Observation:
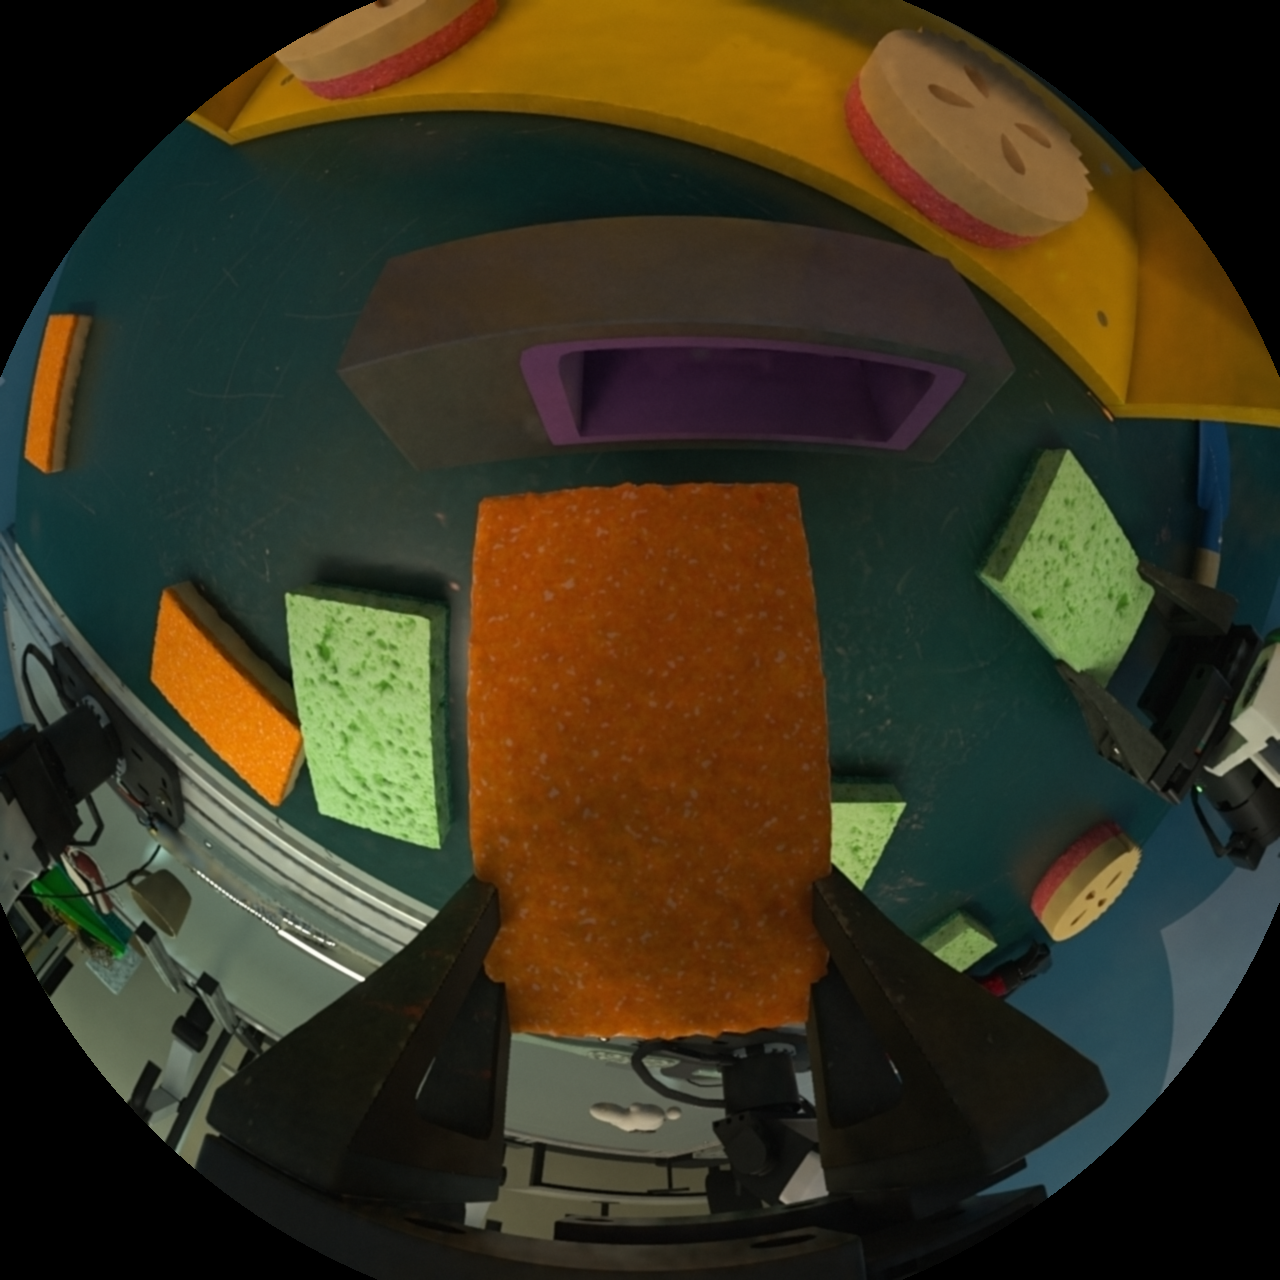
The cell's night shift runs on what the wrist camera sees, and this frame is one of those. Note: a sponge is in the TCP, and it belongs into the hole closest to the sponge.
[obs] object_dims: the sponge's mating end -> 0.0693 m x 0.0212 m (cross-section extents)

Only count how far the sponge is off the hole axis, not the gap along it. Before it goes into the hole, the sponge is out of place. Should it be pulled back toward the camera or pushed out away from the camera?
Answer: Pulled back
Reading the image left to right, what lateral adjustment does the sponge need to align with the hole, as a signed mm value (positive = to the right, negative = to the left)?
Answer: +26.7 mm
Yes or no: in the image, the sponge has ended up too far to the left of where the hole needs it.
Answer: Yes
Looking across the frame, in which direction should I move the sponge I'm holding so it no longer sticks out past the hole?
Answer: To the right.
